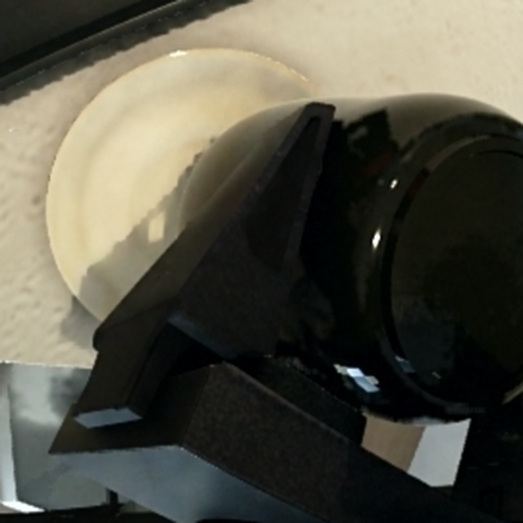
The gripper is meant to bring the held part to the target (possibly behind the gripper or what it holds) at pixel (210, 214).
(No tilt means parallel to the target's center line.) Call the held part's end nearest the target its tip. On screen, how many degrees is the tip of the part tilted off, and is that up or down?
17°, down

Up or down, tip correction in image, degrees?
Up 17°

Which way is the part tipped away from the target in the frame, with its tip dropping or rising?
dropping

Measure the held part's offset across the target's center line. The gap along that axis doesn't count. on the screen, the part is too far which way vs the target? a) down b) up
a

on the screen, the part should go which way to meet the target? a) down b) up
b

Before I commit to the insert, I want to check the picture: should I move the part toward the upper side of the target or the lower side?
Move it toward the upper side in the picture.

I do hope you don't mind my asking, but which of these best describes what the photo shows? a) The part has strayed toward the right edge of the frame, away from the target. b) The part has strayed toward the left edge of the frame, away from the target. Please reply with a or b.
a

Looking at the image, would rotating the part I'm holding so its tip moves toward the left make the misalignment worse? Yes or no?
Yes
